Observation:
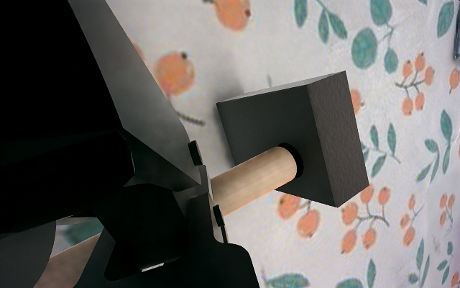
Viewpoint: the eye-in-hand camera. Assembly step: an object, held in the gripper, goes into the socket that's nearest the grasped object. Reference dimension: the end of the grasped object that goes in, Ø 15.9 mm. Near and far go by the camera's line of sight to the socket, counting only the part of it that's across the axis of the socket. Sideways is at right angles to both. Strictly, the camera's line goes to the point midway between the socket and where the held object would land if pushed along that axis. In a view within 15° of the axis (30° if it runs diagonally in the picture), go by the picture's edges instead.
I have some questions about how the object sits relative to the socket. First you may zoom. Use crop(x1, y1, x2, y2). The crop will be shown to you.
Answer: crop(230, 110, 360, 240)
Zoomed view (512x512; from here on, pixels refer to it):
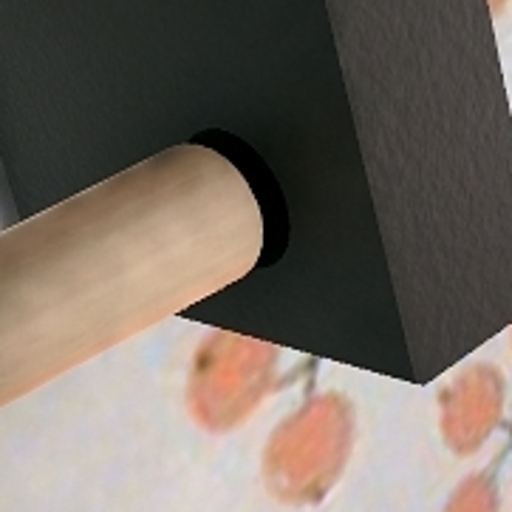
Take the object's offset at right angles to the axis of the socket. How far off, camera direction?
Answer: 3.2 mm too close to the camera.
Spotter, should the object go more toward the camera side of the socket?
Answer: No
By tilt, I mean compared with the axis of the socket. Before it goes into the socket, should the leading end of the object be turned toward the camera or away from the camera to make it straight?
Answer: away
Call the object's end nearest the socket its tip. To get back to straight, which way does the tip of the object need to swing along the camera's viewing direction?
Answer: Away from the camera
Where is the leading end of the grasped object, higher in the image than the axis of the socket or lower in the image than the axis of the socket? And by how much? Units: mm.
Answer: 0.2 mm higher
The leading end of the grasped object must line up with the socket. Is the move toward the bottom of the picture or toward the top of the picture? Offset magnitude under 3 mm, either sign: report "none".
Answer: none
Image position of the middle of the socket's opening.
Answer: (232, 199)
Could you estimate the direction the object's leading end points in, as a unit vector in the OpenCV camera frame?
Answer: [0.85, -0.37, 0.38]
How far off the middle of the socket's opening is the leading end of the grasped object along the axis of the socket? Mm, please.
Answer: 2.3 mm
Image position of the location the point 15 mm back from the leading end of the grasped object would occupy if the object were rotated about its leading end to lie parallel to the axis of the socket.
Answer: (129, 252)
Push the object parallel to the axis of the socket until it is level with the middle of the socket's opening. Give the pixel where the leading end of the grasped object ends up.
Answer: (247, 189)
